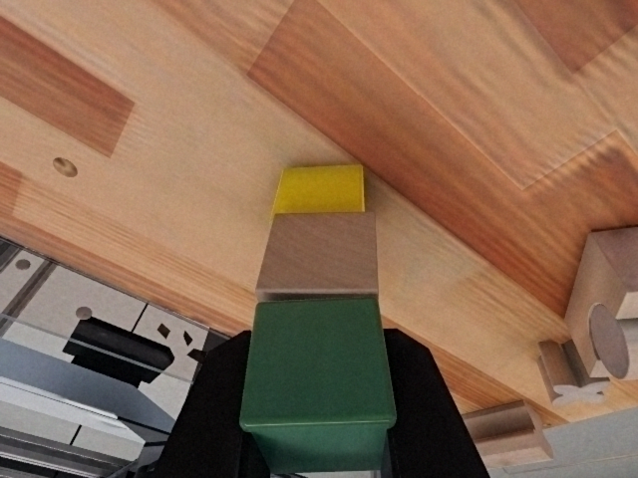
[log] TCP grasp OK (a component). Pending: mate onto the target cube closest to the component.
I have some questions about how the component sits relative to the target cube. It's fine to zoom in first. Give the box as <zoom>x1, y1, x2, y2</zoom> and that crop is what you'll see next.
<zoom>180, 210, 440, 470</zoom>
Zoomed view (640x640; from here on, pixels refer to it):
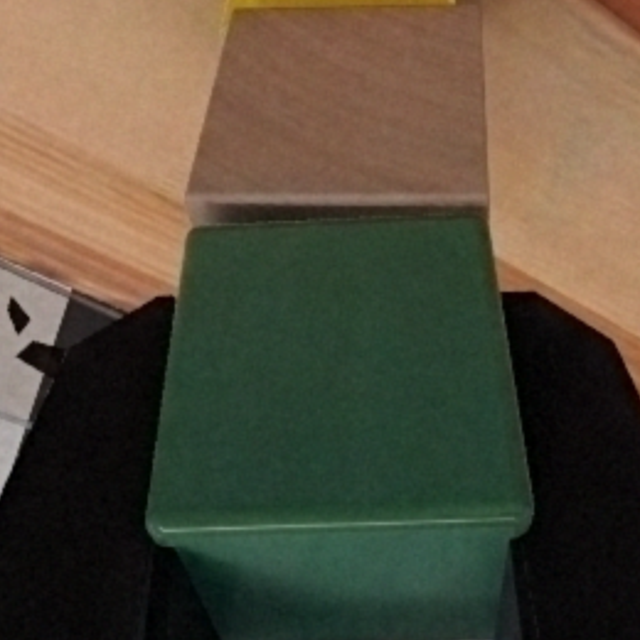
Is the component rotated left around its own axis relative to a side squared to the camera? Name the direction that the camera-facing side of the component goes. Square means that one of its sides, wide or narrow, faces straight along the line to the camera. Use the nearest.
yes
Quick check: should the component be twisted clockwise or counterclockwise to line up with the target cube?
counterclockwise
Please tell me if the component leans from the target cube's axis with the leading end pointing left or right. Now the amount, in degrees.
5 degrees left
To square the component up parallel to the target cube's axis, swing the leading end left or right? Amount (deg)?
5 degrees right
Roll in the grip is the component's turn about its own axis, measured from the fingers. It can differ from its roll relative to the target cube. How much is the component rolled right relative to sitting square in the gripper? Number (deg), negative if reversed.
0
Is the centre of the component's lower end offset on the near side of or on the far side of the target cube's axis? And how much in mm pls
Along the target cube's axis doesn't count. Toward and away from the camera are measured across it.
0 mm
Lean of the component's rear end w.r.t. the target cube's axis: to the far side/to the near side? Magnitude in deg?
2 degrees to the near side
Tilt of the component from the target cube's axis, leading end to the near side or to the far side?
far side
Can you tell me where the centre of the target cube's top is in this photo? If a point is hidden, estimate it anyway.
(346, 285)
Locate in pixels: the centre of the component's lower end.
(344, 300)
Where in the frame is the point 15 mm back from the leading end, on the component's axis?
(346, 438)
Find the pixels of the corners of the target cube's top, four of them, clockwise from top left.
(180, 200), (491, 202), (487, 358), (232, 351)
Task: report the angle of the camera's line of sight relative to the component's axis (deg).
57
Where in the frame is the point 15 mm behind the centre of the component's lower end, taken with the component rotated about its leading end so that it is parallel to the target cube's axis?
(332, 439)
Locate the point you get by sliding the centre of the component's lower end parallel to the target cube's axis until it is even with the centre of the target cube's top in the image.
(346, 286)
